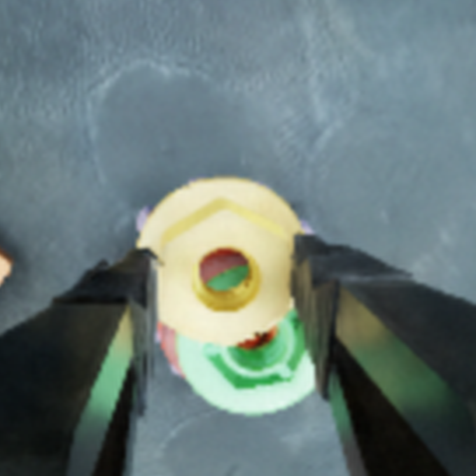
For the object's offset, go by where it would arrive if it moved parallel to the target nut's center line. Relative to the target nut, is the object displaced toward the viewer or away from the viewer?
Toward the viewer
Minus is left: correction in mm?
2.4 mm
